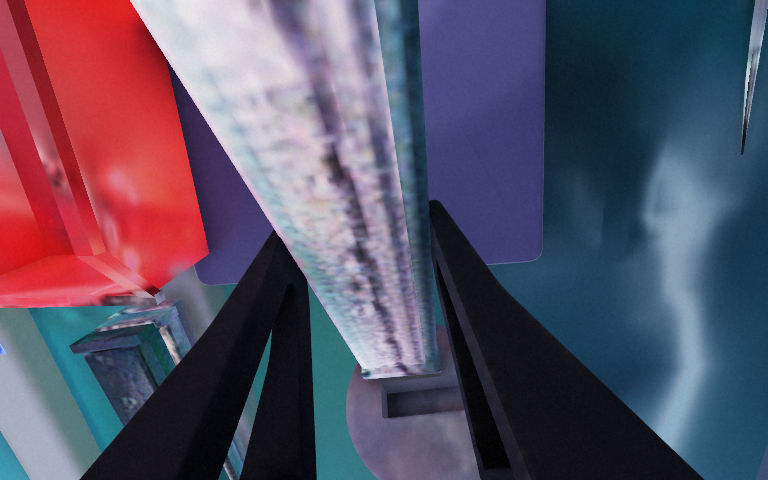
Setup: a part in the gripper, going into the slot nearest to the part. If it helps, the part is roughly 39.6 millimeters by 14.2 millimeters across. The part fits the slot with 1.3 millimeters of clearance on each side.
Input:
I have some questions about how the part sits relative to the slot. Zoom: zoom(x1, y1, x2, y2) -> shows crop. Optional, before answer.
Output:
zoom(170, 70, 540, 440)
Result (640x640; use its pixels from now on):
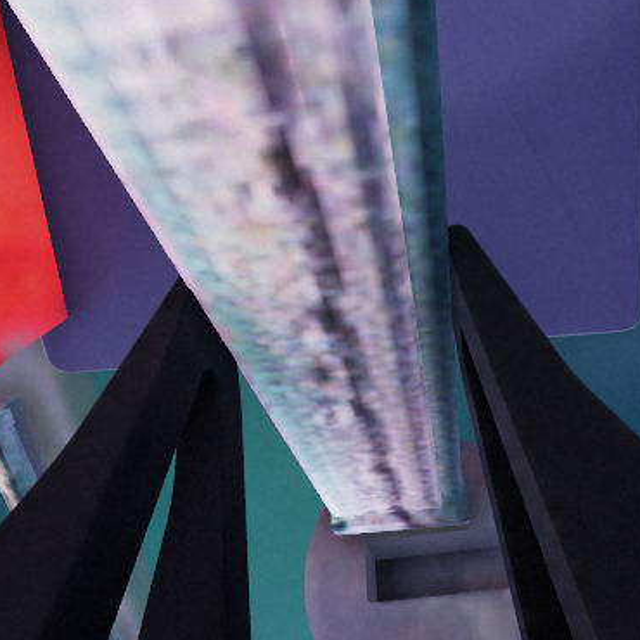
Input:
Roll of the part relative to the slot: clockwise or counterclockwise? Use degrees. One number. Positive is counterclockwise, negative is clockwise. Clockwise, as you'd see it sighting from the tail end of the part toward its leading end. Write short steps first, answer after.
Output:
Across its leading end, its midline runs from [335, 511] to [465, 500]
Matched to the slot, that would run from [335, 513] to [465, 498]
So it's rolled about 1° clockwise
So: -1
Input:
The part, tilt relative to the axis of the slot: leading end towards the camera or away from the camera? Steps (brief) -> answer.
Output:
If it were straight, the part would be seen about 22° from end-on
It's seen about 19° from end-on
Its tail end leans 22 - 19 = 3° towards the camera, so its leading end points away from the camera
So: away
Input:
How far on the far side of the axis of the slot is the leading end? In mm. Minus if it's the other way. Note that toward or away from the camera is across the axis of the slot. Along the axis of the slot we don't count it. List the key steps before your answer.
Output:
Leading end at [399, 505], slot at [437, 563]
Gap along the axis ≈ 7.4 mm
Pushed straight in, it lands at [403, 515]
Its miss has a component of 57.2 px away from the camera
Scale that way ≈ 3.46 px/mm
Offset = 57.2 / 3.46 = 16.5 mm
So: 16.5
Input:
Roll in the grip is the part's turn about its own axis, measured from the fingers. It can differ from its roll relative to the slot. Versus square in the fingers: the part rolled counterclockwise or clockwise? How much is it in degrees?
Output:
clockwise, 2°
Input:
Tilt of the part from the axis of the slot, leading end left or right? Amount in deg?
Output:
left, 1°
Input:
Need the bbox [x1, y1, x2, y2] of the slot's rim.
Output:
[364, 525, 517, 603]
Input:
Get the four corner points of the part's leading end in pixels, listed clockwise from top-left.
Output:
[335, 488], [462, 476], [469, 524], [335, 536]
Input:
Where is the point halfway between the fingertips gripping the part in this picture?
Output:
[328, 267]
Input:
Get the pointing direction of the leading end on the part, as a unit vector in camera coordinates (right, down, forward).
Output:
[0.15, 0.63, 0.76]
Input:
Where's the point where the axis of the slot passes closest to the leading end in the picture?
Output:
[434, 555]
